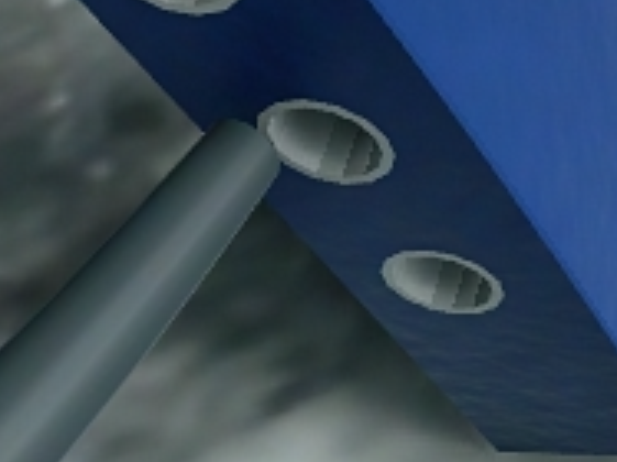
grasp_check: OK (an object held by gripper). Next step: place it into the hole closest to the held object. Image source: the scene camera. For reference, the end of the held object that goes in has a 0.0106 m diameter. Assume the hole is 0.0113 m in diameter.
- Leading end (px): (245, 148)
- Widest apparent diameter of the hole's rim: 118 px
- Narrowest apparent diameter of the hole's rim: 61 px
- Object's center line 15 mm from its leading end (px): (149, 267)
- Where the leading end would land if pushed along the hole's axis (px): (258, 116)
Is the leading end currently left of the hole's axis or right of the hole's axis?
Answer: Left
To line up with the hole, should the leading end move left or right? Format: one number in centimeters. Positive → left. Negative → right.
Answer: -0.68
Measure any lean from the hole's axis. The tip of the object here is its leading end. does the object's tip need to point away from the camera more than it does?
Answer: no
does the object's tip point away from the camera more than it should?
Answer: yes
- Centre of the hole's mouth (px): (324, 143)
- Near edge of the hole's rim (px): (337, 113)
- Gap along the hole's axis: 0.36 cm
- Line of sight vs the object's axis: 60°
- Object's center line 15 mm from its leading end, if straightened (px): (185, 290)
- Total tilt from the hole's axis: 15°
